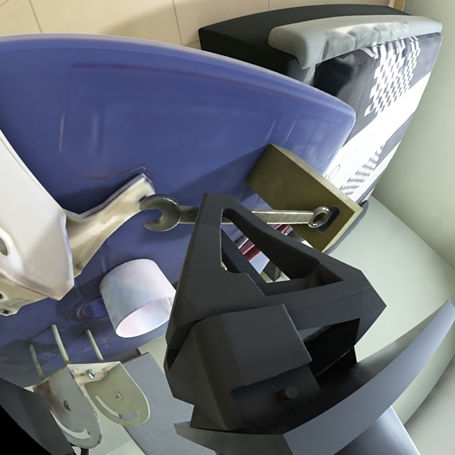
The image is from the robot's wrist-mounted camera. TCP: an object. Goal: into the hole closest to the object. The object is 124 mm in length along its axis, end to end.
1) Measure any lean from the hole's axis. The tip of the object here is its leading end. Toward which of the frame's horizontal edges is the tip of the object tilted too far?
Toward the bottom edge
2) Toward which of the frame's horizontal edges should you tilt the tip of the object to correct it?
Toward the top edge
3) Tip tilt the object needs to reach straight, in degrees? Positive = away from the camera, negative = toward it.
+26°
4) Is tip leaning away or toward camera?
toward
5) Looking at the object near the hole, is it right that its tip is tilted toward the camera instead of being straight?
Yes
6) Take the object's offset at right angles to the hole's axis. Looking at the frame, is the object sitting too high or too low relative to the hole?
Too high
